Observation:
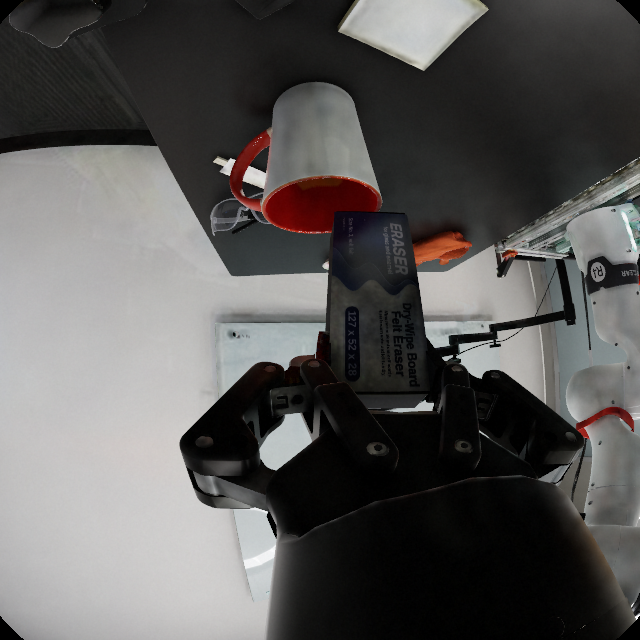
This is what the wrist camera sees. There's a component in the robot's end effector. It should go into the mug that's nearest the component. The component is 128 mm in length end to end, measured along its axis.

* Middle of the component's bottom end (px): [366, 225]
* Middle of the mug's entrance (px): [322, 209]
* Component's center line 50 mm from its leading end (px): [372, 278]
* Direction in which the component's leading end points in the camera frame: [0.02, -0.86, 0.51]
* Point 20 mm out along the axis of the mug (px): [324, 234]
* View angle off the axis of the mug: 62°
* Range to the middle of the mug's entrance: 22.8 cm
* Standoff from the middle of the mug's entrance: 14.7 mm
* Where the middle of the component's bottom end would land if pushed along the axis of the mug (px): [364, 208]
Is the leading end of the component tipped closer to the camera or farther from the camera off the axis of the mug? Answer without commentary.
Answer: Farther
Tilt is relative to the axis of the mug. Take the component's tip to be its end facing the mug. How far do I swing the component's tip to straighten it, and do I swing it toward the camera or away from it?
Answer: 24°, toward the camera
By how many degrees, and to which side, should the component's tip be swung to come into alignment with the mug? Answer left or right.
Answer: 2 degrees, left
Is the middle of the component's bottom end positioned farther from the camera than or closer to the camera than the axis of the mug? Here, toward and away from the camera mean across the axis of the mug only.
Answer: Farther
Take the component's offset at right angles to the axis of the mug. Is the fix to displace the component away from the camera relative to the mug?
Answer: No
